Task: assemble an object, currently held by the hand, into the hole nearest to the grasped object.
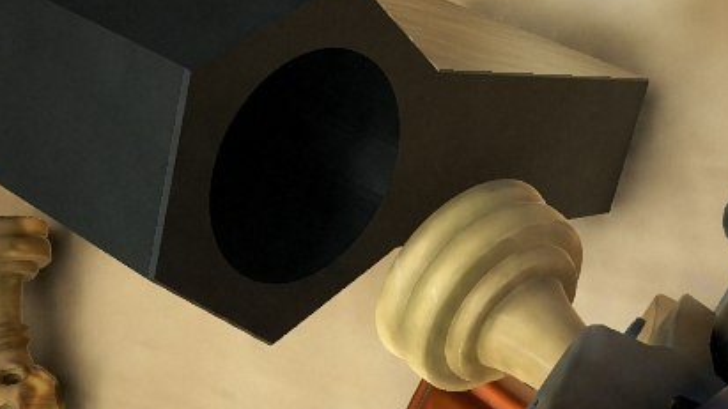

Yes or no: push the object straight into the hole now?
No. Tilt the object's rear end 12° up in the image, pivoting on its leading end. Move the object 2.4 mm up in the image and 18.8 mm towards the camera. Then slide it straight in.
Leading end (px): [462, 269]
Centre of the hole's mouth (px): [311, 169]
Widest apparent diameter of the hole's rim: 251 px
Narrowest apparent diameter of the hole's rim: 169 px
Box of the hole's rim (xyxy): [209, 47, 399, 283]
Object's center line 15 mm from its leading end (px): [536, 335]
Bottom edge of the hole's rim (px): [252, 280]
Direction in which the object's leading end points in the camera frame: [-0.66, -0.57, 0.49]
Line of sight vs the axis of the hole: 49°
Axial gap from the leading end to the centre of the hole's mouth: 14.7 mm
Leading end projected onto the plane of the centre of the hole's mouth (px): [383, 227]
